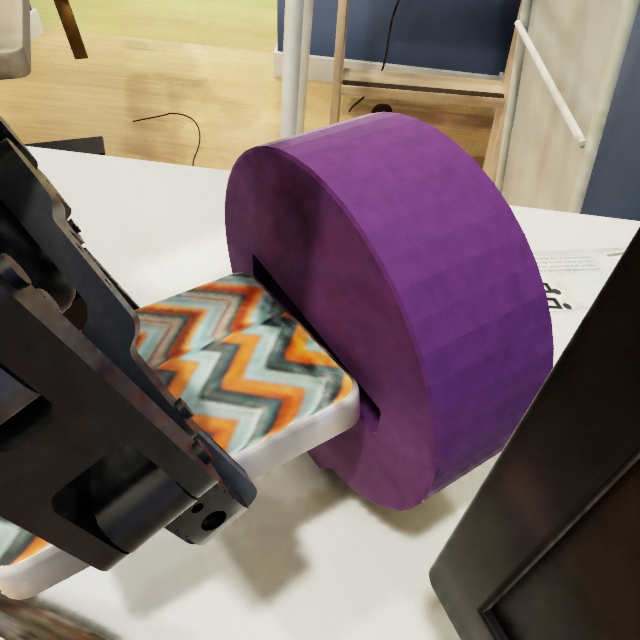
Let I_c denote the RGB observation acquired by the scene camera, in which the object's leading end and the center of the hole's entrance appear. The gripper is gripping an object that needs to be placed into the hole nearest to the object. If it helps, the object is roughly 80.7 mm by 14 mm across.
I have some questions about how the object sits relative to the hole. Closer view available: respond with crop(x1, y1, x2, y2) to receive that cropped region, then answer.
crop(130, 140, 510, 520)
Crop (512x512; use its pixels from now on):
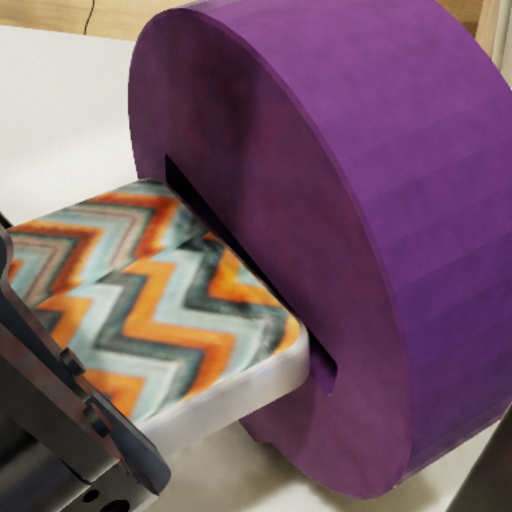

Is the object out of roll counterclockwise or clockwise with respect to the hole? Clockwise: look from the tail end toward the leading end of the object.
Counterclockwise

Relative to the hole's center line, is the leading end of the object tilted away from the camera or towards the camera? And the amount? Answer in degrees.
Towards, 0.7°

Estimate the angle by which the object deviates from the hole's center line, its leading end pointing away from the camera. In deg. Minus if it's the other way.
-0.7

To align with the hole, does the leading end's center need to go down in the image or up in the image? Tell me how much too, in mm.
Down, 2 mm

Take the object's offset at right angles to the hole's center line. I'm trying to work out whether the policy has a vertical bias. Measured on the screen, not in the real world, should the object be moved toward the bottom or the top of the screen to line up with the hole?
Bottom
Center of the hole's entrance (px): (240, 265)
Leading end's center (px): (230, 262)
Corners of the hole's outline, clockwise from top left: (164, 151), (338, 365), (330, 400), (166, 189)
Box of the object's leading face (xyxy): [162, 174, 315, 372]
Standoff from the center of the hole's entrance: 3 mm
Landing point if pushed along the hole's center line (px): (238, 259)
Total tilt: 0.8°
